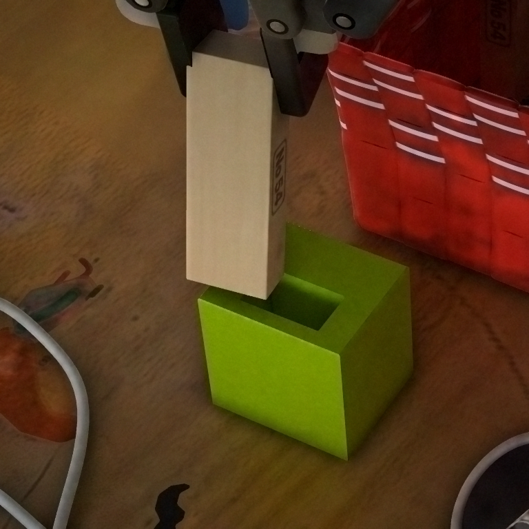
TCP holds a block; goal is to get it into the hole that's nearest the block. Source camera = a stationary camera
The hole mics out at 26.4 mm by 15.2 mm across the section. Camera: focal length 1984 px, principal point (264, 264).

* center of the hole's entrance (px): (292, 298)
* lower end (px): (235, 277)
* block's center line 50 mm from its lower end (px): (238, 127)
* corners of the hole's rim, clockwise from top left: (267, 266), (345, 296), (318, 331), (239, 299)
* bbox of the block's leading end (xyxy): [185, 254, 284, 300]
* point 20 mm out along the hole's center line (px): (287, 248)
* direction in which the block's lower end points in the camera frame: [-0.02, 0.82, 0.58]
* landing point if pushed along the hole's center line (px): (237, 291)
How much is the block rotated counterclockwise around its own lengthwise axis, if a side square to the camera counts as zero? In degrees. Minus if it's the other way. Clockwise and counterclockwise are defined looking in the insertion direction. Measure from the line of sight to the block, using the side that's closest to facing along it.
-22
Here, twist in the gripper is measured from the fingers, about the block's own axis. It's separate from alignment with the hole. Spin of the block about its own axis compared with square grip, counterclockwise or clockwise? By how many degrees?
clockwise, 1°
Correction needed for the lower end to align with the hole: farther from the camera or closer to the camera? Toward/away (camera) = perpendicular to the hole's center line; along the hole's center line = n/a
closer
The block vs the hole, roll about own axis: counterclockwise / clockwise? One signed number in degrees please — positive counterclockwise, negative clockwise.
+10
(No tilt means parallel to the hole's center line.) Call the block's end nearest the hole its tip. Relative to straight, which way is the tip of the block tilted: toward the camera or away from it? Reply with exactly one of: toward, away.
toward
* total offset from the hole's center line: 16.3 mm
